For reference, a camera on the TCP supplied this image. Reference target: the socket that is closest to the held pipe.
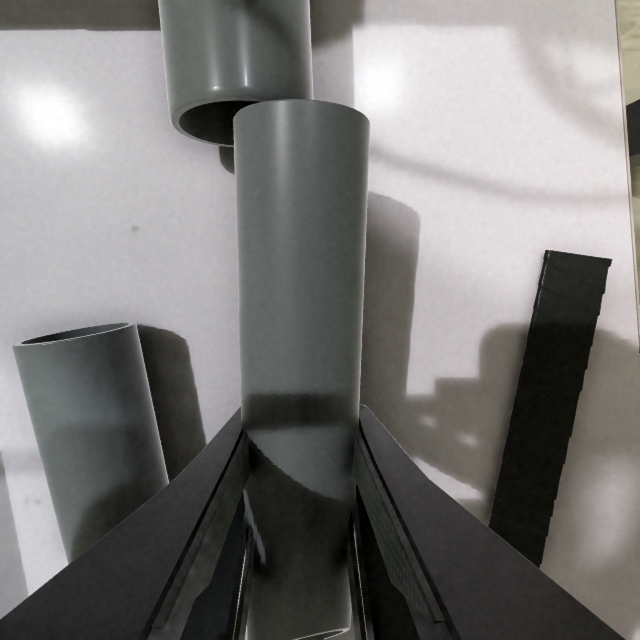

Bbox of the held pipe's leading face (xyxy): [233, 98, 370, 141]
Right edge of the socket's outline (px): [305, 125]
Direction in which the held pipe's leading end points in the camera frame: [0.02, -0.98, -0.20]
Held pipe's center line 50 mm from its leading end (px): [300, 367]
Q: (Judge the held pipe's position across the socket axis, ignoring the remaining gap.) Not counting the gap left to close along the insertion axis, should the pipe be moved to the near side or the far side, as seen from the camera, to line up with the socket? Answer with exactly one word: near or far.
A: far
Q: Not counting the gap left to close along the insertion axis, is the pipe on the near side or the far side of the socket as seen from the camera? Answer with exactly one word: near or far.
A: near
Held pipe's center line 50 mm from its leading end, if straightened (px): [313, 371]
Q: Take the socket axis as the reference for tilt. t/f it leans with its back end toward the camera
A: false
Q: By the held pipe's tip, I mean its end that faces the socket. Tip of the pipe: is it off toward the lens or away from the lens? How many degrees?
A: Toward the lens, 3.2°
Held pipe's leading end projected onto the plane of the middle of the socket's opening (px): [301, 97]
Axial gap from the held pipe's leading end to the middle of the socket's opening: 5 mm
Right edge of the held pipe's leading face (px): [368, 126]
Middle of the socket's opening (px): [244, 125]
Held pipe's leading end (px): [302, 123]
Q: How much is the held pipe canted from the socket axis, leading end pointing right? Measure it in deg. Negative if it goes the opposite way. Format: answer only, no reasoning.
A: 3.0
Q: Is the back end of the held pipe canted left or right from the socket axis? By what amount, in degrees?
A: Left, 3.0°
